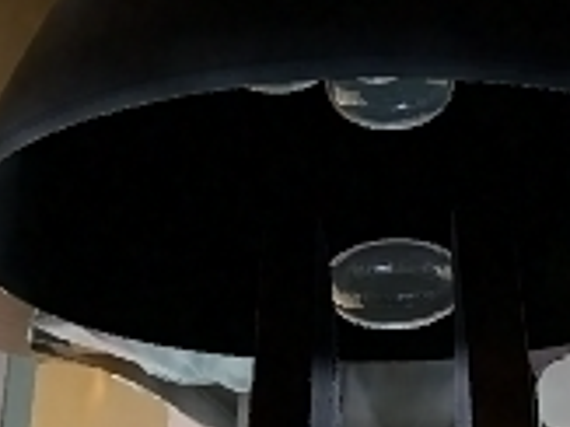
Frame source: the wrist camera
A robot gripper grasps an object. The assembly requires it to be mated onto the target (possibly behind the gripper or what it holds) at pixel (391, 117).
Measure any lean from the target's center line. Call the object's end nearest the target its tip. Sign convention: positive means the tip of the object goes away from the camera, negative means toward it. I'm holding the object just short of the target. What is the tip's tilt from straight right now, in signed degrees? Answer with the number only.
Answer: 3
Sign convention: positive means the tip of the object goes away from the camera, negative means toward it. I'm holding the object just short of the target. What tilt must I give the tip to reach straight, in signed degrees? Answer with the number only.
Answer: -3
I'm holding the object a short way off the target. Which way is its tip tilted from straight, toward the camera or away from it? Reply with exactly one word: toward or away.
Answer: away
